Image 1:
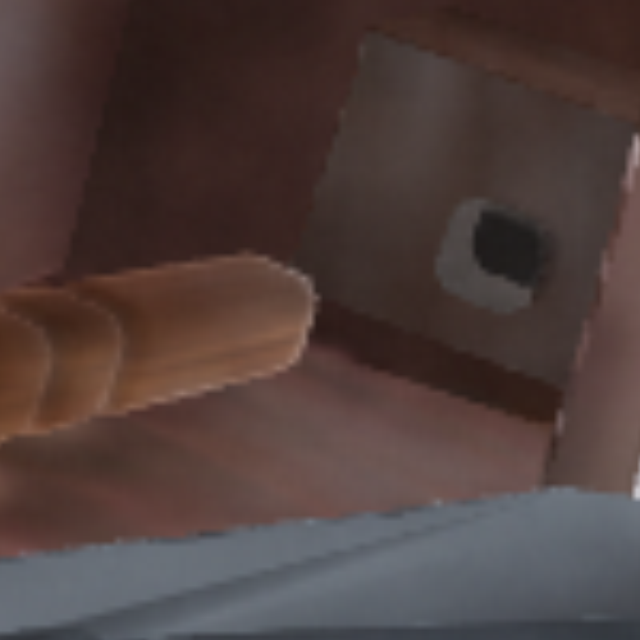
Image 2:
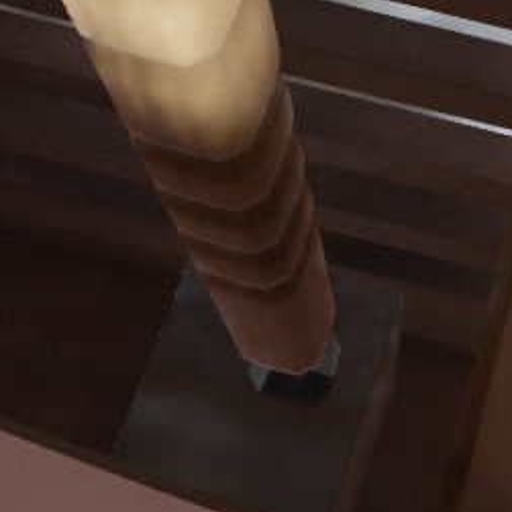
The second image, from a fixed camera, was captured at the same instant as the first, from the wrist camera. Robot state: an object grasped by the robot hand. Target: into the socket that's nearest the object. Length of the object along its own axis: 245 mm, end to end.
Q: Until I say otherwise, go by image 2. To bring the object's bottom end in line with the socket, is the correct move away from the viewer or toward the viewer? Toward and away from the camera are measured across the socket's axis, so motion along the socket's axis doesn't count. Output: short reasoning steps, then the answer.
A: Image 2: leading end at (285, 326), socket at (294, 361)
Image 1: leading end at (266, 311), socket at (491, 255)
Let g be the gap along the axis, d the offset away from image 2's camera, and s the offset to the right in image 2
s ≈ -0.7 mm
In image 2 it looks 2.6 mm out along the axis: 0.33 g + 0.94 d + 0.01 s = 2.6
In image 1 it looks 14.7 mm out along the axis: 0.23 g - 0.84 d + 0.49 s = 14.7
Solving: g = 33.1 mm, d = -8.8 mm
=> Away
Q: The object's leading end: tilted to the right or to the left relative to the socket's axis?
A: Right
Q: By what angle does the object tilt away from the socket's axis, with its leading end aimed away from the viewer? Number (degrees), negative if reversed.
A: 8
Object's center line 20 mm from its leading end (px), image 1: (134, 339)
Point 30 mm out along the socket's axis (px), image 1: (403, 312)
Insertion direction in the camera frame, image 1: [0.24, -0.09, 0.97]
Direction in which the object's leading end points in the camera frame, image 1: [0.38, -0.03, 0.93]
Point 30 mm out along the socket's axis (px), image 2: (289, 237)
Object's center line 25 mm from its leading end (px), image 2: (257, 246)
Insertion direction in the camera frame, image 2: [-0.05, 0.47, 0.88]
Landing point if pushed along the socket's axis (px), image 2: (291, 451)
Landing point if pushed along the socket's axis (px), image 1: (379, 249)
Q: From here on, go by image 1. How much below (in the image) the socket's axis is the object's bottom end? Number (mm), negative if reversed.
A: -0.2
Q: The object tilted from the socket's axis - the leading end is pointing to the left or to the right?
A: Right
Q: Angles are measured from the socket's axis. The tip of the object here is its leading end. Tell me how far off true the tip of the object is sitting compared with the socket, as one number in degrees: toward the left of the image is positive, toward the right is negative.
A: -8°
